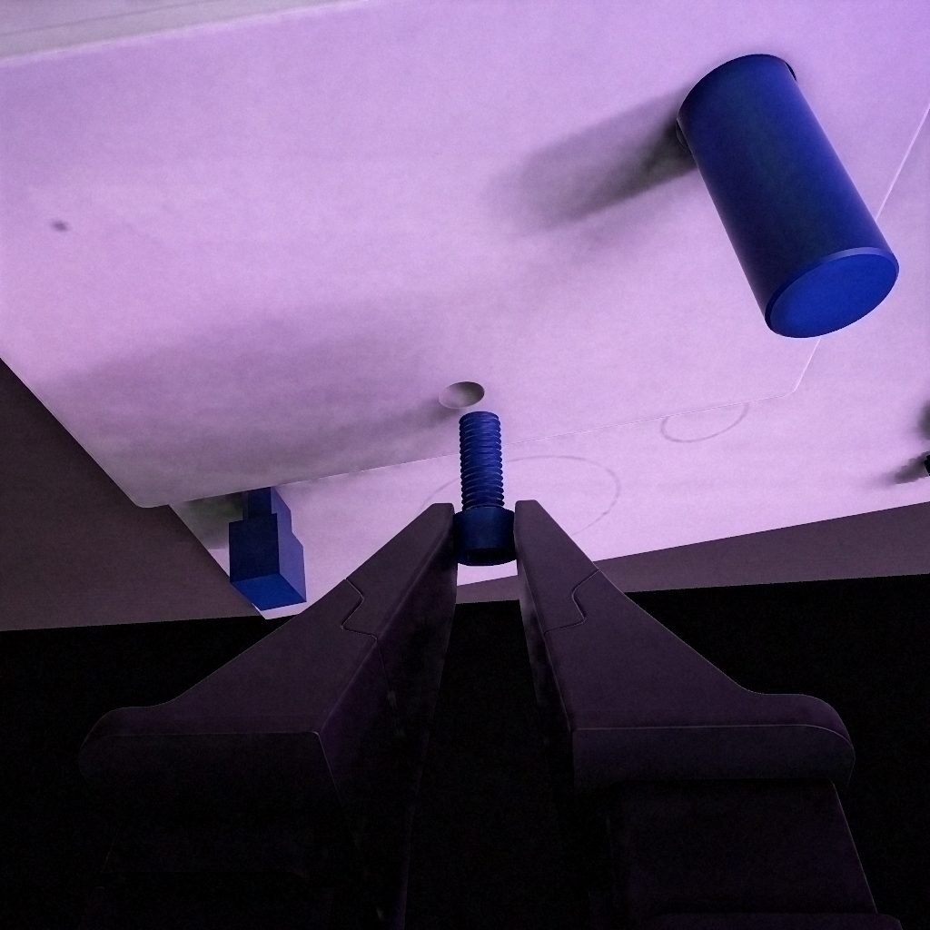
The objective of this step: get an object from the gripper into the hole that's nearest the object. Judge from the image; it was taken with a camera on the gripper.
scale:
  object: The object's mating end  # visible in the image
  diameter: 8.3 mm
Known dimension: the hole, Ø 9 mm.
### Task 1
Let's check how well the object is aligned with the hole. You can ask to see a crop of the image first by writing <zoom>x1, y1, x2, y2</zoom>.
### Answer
<zoom>390, 320, 670, 600</zoom>
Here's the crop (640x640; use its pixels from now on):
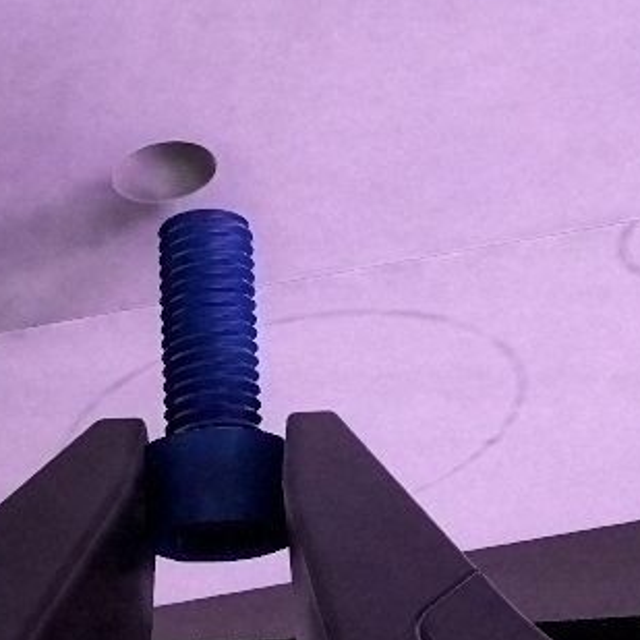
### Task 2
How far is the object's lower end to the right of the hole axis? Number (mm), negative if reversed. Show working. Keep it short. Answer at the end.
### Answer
Leading end at (205, 228), hole at (164, 173)
Gap along the axis ≈ 6.4 mm
Pushed straight in, it lands at (193, 168)
Its miss has a component of 28.6 px to the right
Scale that way ≈ 11.34 px/mm
Offset = 28.6 / 11.34 = 2.5 mm
Answer: 2.5
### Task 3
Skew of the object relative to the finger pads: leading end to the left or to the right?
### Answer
Left
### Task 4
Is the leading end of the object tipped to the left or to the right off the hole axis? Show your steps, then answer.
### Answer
Leading end at (205, 228)
20 mm back along its center line: (217, 448)
If it were straight, that would be at (246, 431)
The difference has a component of 31.3 px to the left
At about 12.19 px/mm, that's 31.3 / 12.19 = 2.6 mm
Its back end leans asin(2.6 / 20) = 7° that way, so its leading end points to the right
Answer: Right
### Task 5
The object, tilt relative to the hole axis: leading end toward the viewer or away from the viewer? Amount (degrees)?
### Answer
8° toward
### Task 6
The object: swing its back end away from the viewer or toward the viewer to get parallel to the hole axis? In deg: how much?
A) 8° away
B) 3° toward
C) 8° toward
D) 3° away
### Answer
C
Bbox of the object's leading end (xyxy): [158, 208, 252, 248]
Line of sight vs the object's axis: 65°
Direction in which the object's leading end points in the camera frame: [-0.04, -0.93, 0.37]
